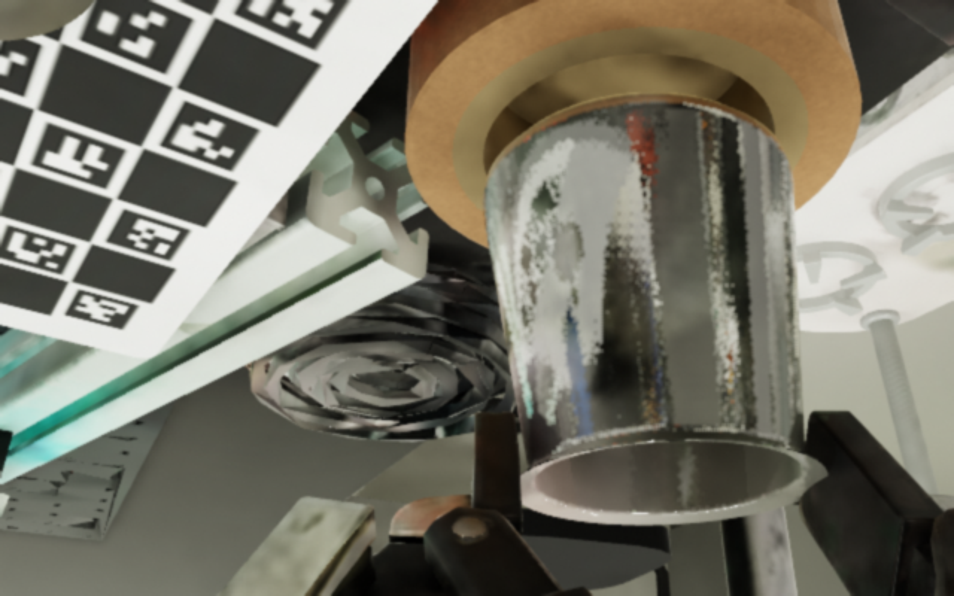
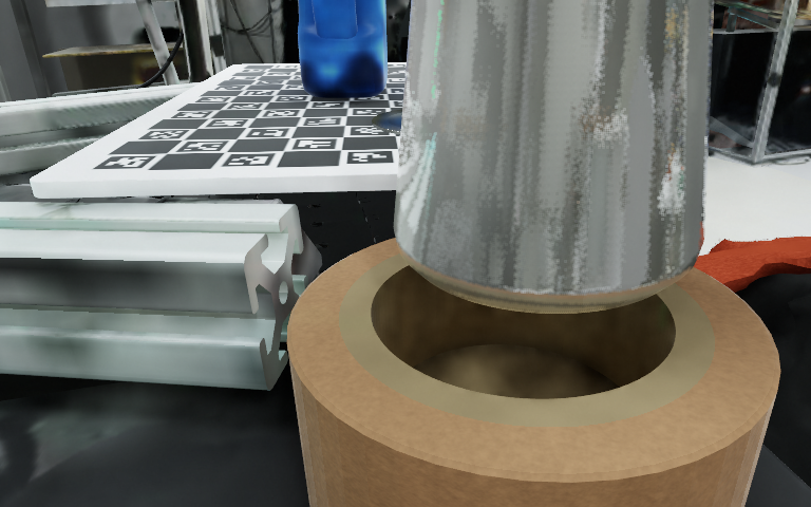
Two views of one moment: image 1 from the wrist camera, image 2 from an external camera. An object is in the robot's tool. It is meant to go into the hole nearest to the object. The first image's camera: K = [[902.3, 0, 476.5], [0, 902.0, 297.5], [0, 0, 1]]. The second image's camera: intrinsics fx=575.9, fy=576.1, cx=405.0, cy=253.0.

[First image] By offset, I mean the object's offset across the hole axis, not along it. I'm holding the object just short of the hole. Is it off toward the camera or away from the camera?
It's off toward the camera.

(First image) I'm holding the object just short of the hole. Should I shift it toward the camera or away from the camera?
I should shift it away from the camera.

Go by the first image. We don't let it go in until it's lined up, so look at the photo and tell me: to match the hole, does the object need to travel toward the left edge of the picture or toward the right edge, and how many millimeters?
Toward the left edge, 1 mm

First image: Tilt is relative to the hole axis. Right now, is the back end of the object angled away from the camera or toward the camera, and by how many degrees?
Away from the camera, 2 degrees
